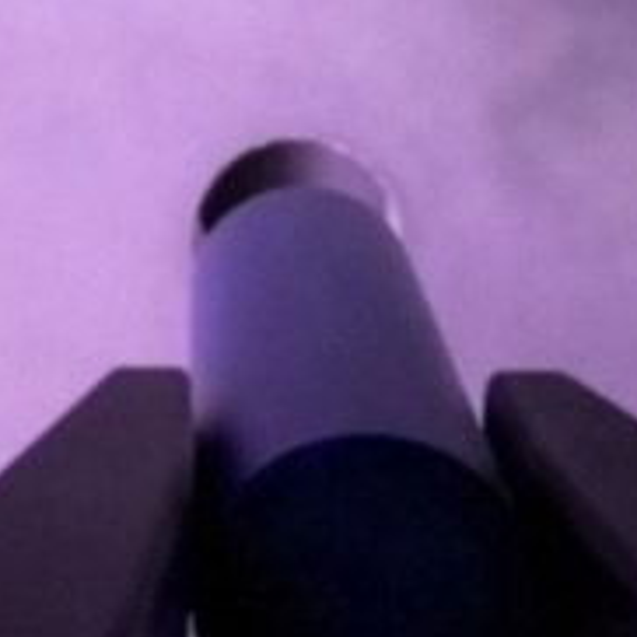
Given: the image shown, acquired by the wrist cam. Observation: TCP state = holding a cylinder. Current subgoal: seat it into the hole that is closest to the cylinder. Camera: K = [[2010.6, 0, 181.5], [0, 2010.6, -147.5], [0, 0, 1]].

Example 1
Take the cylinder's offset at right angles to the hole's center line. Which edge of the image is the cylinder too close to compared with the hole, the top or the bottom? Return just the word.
top
